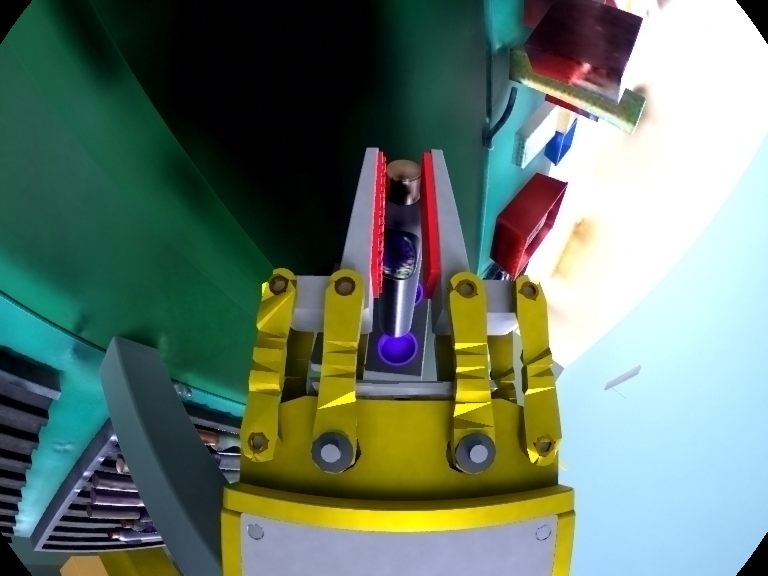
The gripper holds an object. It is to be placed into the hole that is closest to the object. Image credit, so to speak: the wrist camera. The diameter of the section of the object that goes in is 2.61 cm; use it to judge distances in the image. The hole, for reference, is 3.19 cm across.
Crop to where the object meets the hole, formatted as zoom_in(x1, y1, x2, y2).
zoom_in(300, 260, 450, 410)
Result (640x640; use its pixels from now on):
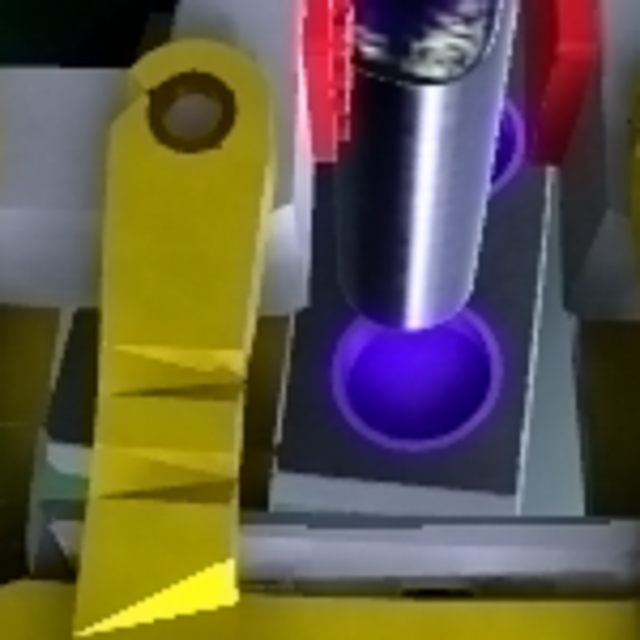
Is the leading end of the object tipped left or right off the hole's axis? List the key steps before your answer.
Leading end at [405, 272]
50 mm back along its center line: [414, 133]
If it were straight, that would be at [381, 130]
The difference has a component of 32.3 px right
At about 6.24 px/mm, that's 32.3 / 6.24 = 5.2 mm
Its back end leans asin(5.2 / 50) = 6° that way, so its leading end points left
Answer: left
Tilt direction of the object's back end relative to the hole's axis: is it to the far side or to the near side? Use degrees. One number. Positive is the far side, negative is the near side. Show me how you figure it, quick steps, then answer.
If it were straight, the object would be seen about 28° from end-on
It's seen about 26° from end-on
Its back end leans 28 - 26 = 2° to the near side, so its leading end points to the far side
Answer: -2
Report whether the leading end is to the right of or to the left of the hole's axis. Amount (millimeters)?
1.4 mm right
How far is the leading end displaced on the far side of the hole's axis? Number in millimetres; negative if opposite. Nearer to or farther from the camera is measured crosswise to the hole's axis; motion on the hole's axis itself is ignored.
7.0
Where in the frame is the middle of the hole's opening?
[416, 370]
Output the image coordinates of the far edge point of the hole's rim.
[404, 303]
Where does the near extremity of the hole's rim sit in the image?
[428, 440]
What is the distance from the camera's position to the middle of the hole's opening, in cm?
28.3 cm
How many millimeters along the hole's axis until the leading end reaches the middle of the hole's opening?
31.5 mm
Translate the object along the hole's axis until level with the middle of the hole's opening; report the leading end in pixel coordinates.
[417, 339]
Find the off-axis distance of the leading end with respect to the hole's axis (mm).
7.2
